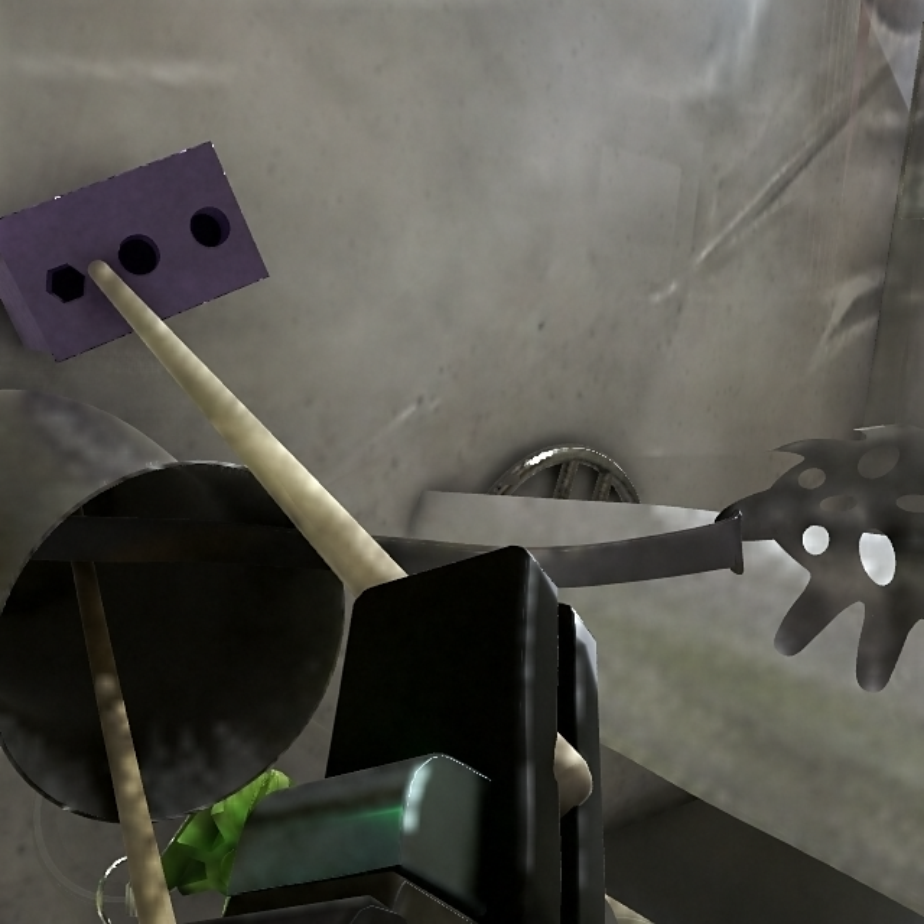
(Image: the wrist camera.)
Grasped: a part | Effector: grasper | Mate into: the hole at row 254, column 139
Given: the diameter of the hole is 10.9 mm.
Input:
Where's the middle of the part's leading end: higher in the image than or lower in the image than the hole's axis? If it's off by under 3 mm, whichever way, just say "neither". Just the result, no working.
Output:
Lower
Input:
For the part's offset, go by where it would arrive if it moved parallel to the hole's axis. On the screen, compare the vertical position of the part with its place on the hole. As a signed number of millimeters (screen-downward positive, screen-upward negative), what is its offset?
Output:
+4.0 mm
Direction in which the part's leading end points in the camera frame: [-0.49, -0.37, 0.79]
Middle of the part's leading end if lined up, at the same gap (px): (139, 254)
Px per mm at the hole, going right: 3.8
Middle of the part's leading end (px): (97, 269)
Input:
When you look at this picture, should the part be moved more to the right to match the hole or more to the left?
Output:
right
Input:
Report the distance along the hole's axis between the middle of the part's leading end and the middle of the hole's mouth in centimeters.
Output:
Hard to tell when looking along the axis: about 0.00 to 0.80 cm. A side view would settle it.
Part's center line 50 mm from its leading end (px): (139, 315)
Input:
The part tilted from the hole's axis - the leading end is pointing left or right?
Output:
Left
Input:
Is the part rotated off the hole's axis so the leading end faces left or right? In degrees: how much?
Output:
Left, 10 degrees
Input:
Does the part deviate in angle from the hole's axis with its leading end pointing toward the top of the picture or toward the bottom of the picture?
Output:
Up
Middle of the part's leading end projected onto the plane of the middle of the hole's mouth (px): (97, 269)
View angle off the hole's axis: 3 degrees
